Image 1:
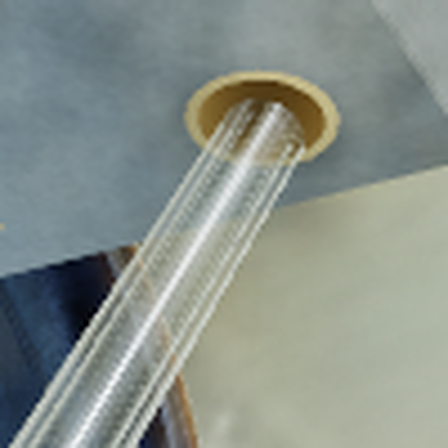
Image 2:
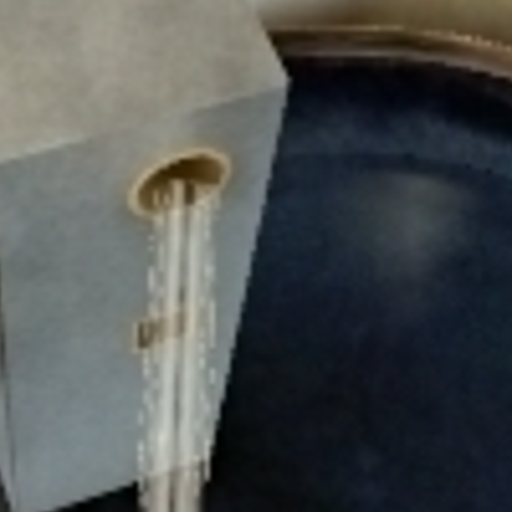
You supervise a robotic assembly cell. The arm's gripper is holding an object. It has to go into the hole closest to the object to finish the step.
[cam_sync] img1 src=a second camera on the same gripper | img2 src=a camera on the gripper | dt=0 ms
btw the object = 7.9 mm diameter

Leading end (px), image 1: (263, 135)
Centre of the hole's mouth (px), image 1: (260, 121)
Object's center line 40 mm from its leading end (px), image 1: (106, 392)
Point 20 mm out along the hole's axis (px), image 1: (237, 297)
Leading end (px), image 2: (186, 194)
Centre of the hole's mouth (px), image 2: (180, 184)
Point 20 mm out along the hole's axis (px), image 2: (239, 314)
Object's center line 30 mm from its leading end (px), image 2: (176, 409)
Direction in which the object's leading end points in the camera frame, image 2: [0.02, -0.90, 0.44]
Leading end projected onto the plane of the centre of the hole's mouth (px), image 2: (181, 182)
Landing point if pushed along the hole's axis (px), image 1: (265, 120)
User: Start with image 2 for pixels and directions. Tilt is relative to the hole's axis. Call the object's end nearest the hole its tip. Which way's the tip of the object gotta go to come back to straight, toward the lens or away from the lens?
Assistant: Toward
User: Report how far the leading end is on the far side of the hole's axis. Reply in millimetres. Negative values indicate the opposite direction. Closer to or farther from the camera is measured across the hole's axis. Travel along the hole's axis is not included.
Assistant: -0.4
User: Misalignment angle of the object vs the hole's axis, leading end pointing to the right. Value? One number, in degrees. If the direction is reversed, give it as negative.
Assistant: 23
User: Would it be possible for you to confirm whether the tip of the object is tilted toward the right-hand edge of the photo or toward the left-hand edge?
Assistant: It is tilted toward the right-hand edge.
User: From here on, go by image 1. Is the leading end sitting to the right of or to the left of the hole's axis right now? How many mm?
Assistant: Right, 0.4 mm
